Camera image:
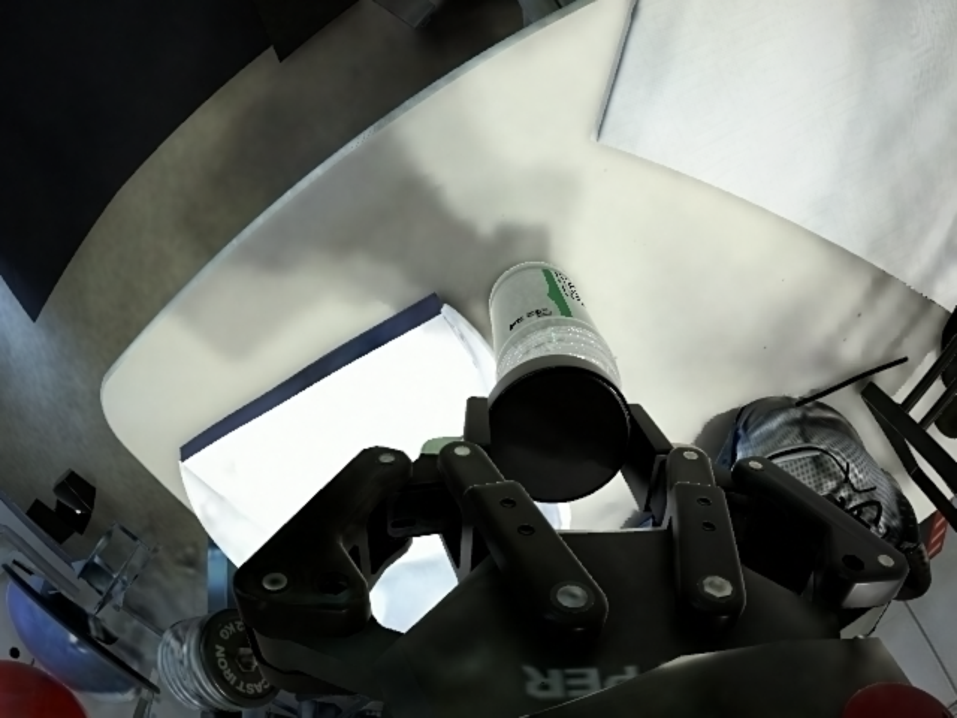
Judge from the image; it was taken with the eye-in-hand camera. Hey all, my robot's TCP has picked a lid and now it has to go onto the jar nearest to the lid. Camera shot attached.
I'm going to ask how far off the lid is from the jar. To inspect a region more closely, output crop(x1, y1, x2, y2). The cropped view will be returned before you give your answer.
crop(390, 260, 640, 510)
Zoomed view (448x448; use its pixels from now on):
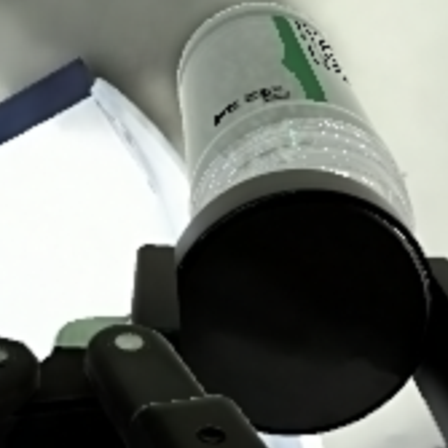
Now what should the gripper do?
Swing the lid's tail end 11° away from the viewer, pivoting on its leading end. Move the lid 5.1 mm to the right. Then push it straight on.
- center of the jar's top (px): (313, 261)
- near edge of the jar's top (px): (289, 170)
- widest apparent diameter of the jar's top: 213 px
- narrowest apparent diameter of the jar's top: 174 px
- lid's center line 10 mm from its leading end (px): (301, 315)
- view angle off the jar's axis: 35°
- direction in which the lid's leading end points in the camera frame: [0.02, -0.29, 0.96]
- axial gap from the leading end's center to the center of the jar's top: 9.1 mm
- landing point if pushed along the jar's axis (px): (288, 266)
